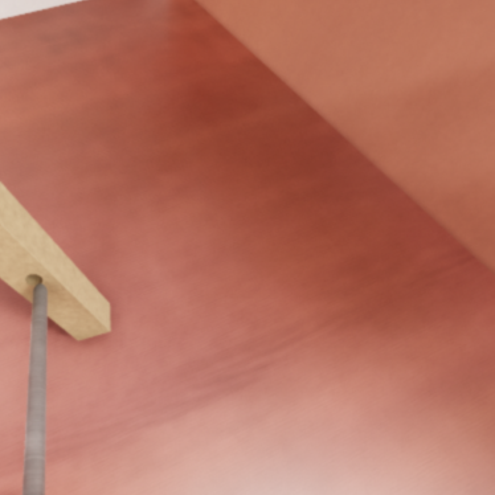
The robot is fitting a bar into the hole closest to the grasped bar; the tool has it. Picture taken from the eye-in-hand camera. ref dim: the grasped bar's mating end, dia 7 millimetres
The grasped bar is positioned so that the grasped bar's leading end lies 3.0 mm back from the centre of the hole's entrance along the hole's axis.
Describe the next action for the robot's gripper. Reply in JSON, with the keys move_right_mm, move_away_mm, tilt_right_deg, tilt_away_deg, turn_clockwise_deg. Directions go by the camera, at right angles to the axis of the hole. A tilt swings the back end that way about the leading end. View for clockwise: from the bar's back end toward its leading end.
{"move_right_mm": -3.3, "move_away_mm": -1.4, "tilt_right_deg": -1, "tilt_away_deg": 17, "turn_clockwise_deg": 0}

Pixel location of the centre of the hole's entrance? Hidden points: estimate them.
(34, 280)

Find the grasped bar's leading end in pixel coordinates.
(40, 287)

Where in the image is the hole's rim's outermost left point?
(25, 279)

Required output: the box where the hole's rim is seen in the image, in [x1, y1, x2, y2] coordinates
[25, 274, 42, 285]

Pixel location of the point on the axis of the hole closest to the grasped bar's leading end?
(33, 285)

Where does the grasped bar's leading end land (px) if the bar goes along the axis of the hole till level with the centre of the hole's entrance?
(40, 282)
